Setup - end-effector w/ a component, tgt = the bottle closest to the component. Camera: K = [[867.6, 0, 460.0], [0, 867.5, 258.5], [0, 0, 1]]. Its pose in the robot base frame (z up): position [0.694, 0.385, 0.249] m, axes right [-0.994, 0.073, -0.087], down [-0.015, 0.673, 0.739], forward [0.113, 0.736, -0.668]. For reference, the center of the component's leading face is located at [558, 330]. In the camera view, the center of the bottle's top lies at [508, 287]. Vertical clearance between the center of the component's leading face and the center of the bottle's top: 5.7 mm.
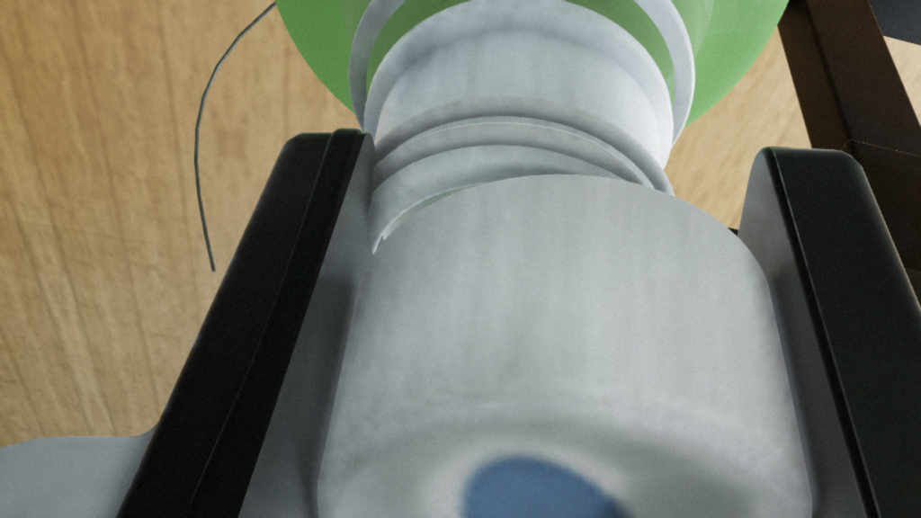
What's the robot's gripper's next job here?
Tilt the component's rear end 3° to the far side, pivoting on its leading end. Shift the component 4.0 mm left and 2.0 mm to the far side. Then guide it straight on.
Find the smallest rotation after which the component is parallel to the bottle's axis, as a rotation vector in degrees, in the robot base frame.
[-3, 0, 0]
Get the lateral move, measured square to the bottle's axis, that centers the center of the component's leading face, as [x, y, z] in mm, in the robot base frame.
[4.1, 1.9, 0.0]
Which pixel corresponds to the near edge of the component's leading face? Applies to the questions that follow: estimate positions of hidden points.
[570, 172]
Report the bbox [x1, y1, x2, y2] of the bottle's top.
[346, 165, 674, 379]
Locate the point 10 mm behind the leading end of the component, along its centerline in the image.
[557, 447]
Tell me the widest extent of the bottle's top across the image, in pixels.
328
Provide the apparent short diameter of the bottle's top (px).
211
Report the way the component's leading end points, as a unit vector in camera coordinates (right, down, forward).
[0.09, -0.71, 0.70]
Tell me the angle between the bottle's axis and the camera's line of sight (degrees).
50
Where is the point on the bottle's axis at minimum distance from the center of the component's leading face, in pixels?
[504, 344]
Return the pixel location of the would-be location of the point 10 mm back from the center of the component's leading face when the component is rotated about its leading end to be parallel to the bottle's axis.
[557, 451]
